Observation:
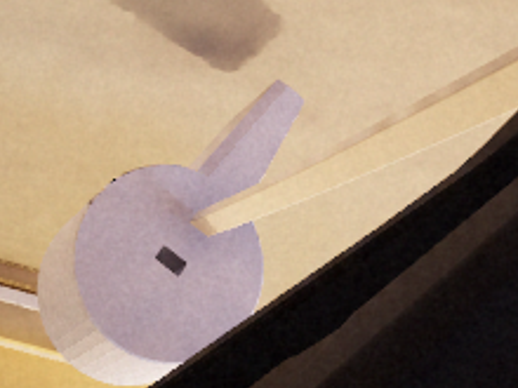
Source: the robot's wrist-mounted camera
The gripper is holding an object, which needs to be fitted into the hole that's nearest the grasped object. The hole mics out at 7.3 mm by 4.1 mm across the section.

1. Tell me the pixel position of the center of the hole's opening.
(171, 260)

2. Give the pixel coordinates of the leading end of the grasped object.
(202, 224)

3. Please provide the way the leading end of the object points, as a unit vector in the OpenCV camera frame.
[-0.26, 0.28, 0.92]

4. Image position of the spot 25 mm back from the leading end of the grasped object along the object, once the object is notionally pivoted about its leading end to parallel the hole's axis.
(239, 198)

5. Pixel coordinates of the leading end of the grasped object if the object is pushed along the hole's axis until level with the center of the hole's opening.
(198, 227)

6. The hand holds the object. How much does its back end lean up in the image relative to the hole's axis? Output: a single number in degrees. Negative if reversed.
-8.4

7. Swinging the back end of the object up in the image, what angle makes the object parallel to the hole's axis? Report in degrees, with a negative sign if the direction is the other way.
8.4

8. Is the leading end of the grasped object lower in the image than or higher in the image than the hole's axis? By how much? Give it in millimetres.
Higher, 8.7 mm

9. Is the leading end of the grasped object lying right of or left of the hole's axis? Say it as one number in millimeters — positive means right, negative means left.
6.5

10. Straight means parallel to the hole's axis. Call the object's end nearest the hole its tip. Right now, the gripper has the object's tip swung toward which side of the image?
Right

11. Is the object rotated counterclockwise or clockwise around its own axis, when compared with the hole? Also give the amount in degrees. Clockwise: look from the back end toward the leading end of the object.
Counterclockwise, 1.6°
